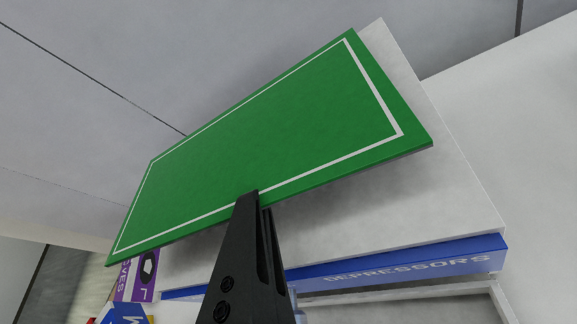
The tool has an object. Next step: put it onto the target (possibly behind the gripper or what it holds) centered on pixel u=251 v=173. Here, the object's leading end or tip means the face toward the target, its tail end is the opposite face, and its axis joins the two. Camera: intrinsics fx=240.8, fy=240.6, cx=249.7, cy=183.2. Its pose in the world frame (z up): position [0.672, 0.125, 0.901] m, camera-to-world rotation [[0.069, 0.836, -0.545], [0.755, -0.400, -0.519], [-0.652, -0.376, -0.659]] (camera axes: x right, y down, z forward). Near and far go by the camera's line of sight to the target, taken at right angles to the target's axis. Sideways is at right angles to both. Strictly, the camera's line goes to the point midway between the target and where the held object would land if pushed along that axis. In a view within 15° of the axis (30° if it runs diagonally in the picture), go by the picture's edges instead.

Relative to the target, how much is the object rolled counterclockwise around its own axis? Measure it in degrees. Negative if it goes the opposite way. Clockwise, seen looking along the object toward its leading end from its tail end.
+3
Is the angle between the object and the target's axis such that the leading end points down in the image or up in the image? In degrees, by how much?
Down, 10°
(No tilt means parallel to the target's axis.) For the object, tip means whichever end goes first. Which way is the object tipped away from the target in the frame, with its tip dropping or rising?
dropping
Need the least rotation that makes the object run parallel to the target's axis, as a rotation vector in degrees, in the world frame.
[5, 10, 0]
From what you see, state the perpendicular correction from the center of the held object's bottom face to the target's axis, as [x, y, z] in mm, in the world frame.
[-1.5, 1.6, 0.0]
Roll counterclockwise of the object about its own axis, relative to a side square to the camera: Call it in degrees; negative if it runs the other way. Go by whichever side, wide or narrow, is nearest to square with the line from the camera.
-36
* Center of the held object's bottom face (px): (222, 158)
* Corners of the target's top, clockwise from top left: (176, 157), (381, 15), (508, 227), (153, 292)
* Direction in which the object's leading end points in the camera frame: [0.59, 0.54, 0.60]
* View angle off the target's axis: 50°
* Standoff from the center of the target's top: 33.6 mm
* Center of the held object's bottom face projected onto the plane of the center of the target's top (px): (250, 175)
